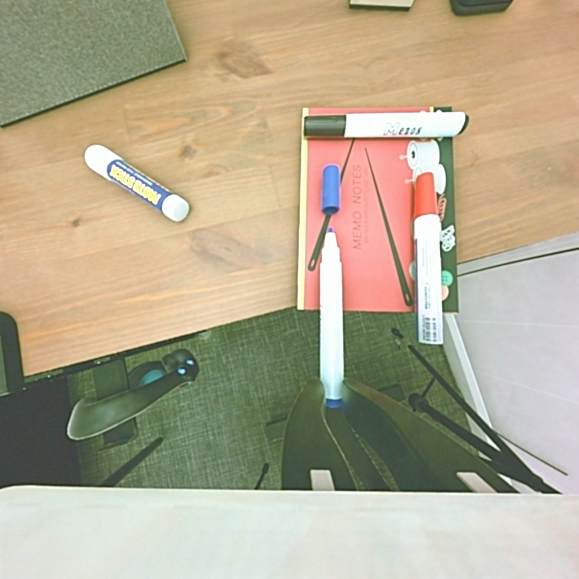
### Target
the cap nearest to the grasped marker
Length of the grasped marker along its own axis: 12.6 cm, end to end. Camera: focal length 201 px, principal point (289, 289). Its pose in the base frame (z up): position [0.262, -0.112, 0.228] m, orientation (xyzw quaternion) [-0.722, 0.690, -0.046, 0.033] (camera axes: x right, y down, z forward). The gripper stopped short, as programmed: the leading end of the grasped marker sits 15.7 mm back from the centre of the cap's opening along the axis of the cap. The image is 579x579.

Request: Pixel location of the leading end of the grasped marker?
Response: (330, 227)
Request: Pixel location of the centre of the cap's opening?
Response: (330, 210)
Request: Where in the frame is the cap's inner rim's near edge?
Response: (330, 206)
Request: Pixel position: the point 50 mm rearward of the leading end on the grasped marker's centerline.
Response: (330, 291)
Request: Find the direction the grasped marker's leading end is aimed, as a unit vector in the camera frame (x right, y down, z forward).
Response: [0.03, -0.98, 0.18]
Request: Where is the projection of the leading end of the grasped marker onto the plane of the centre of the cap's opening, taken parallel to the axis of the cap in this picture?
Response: (330, 208)
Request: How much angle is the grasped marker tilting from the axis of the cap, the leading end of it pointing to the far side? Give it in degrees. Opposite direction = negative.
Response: +5
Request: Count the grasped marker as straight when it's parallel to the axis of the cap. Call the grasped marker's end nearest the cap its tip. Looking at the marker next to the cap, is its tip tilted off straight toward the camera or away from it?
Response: Its tip is tilted off away from the camera.
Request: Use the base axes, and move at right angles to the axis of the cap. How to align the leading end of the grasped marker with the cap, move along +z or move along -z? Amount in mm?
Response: -z, 3.2 mm
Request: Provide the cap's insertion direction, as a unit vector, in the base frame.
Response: [1.00, 0.01, 0.01]
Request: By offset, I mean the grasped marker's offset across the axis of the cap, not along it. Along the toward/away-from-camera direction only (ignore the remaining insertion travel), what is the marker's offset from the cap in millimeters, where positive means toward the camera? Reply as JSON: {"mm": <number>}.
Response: {"mm": 3.2}
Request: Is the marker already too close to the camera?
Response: Yes
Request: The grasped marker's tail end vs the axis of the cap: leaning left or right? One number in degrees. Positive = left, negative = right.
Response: -1
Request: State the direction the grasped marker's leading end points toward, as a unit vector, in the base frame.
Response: [1.00, 0.01, -0.07]
